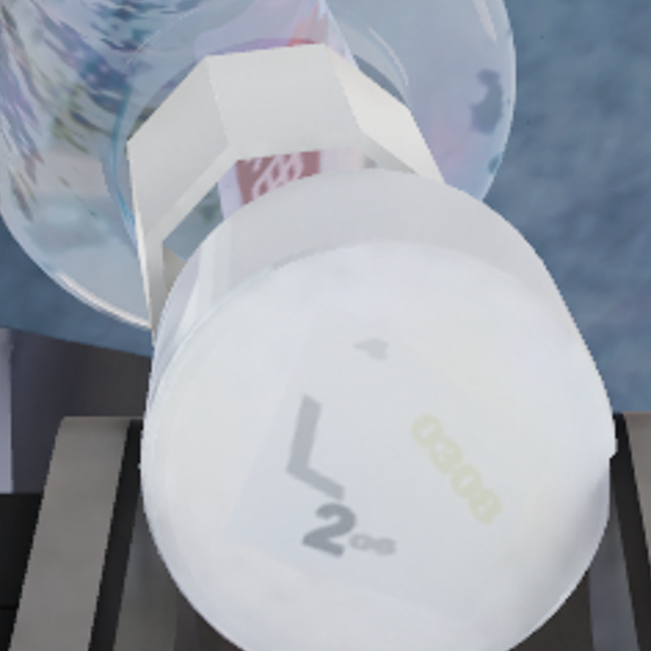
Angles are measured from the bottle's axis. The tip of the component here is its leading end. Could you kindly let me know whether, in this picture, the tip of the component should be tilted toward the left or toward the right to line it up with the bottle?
The tip should be tilted toward the left.
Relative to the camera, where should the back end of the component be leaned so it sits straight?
Away from the camera
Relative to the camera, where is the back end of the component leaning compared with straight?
Toward the camera
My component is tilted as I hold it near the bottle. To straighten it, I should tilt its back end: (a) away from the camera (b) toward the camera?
a
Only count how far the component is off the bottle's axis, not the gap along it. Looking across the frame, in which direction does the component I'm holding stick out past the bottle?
To the right.
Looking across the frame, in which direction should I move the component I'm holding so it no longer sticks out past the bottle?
To the left.
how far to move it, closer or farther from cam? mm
closer, 4 mm
